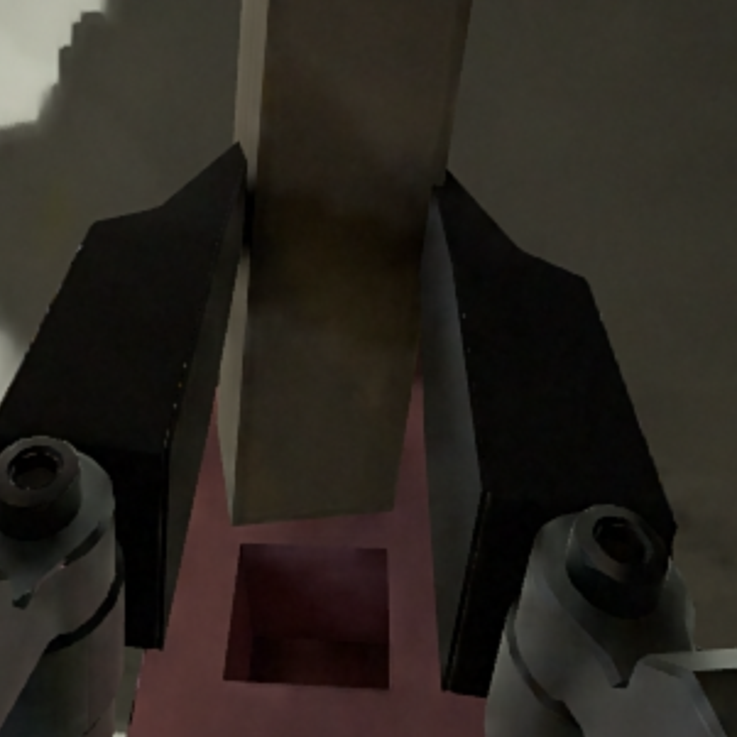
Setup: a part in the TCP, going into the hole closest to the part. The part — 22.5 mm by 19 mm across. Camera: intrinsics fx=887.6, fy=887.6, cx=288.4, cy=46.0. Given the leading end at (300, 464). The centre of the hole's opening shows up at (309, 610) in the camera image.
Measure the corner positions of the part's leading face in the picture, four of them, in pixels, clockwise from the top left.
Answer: (216, 421), (359, 410), (393, 512), (230, 528)
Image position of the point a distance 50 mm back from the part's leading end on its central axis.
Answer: (332, 156)
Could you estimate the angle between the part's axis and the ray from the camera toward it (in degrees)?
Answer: 44°
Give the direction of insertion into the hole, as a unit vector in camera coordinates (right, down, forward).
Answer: [0.06, 0.89, 0.46]
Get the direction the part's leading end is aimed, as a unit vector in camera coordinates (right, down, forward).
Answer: [-0.08, 0.93, 0.35]
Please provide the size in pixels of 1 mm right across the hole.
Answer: 6.1
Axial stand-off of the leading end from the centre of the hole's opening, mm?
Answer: 35.3 mm
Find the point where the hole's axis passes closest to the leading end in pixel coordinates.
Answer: (298, 465)
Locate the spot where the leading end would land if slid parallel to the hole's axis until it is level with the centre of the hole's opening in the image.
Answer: (311, 610)
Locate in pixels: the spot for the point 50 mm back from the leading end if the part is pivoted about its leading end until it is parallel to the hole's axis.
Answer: (279, 182)
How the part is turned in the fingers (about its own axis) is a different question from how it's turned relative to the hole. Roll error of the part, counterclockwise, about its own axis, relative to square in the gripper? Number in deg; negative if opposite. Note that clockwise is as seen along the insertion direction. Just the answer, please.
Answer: 15
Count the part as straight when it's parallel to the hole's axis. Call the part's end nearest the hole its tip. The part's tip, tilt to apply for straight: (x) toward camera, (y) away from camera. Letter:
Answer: y
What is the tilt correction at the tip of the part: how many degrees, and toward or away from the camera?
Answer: 6° away from the camera
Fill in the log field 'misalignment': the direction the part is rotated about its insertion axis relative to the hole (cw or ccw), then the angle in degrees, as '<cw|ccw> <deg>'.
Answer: ccw 14
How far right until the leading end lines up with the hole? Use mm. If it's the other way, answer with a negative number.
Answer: -0.3
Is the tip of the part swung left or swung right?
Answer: It's swung left.
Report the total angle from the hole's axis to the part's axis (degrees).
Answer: 10°
